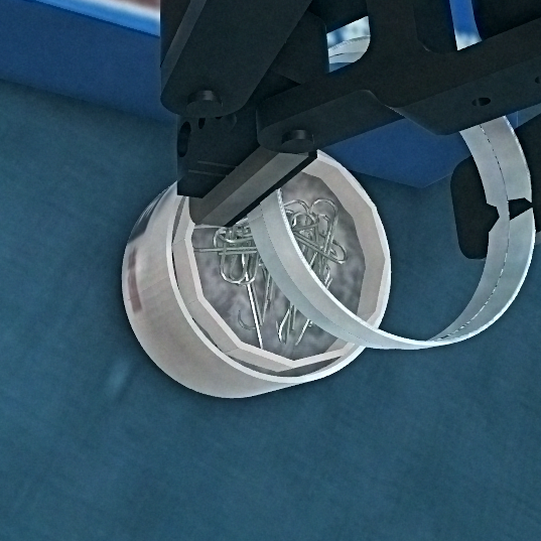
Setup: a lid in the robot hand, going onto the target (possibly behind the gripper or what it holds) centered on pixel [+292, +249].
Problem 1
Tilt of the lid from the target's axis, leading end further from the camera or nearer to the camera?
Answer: Nearer
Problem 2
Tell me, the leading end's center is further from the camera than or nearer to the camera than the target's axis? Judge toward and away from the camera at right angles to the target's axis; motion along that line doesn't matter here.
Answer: Further
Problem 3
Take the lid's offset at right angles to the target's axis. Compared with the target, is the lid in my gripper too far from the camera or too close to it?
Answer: It's too far from the camera.
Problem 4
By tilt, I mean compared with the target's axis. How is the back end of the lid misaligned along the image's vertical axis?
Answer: Tilted down
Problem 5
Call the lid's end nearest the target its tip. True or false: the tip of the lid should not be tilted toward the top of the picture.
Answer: True
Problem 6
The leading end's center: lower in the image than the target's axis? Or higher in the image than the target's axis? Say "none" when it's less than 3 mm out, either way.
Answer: none
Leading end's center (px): [373, 198]
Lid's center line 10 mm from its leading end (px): [403, 186]
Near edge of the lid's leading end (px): [260, 256]
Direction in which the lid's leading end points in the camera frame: [-0.47, 0.33, 0.82]
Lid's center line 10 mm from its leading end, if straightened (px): [400, 184]
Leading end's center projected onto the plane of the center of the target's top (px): [297, 238]
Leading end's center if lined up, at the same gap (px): [368, 211]
